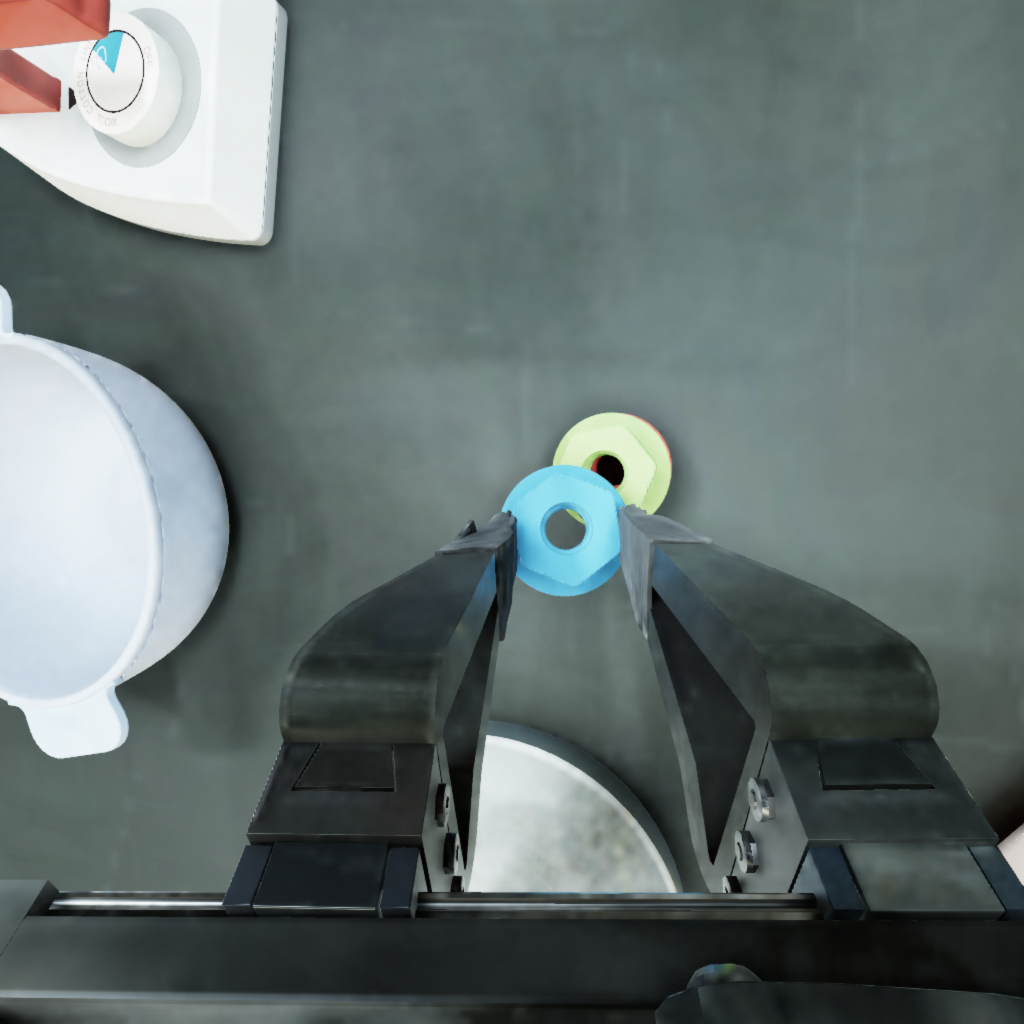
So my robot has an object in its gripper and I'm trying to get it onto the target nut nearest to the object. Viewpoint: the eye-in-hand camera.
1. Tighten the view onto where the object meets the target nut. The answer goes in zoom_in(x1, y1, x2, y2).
zoom_in(360, 280, 720, 640)
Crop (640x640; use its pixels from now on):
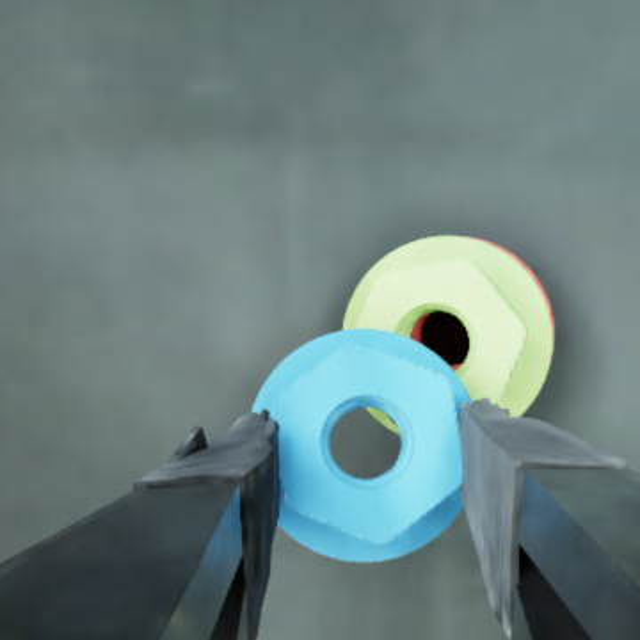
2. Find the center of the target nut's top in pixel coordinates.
x=433, y=345
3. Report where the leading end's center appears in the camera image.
x=362, y=444
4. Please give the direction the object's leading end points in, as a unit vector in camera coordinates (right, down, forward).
[0.04, 0.06, 1.00]
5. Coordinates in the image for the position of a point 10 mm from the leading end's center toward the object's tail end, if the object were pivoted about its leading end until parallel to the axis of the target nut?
x=347, y=454
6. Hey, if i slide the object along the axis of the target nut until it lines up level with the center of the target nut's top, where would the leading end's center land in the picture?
x=375, y=437
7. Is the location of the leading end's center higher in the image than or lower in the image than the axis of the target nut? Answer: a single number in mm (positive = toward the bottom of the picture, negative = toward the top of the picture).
14.4
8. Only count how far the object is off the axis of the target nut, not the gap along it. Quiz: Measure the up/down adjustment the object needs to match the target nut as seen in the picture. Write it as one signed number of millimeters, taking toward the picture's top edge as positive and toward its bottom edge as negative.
+14.4 mm
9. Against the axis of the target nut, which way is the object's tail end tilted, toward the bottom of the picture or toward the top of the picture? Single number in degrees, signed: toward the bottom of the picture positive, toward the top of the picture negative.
-10
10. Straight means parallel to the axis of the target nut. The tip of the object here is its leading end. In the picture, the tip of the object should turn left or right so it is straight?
right
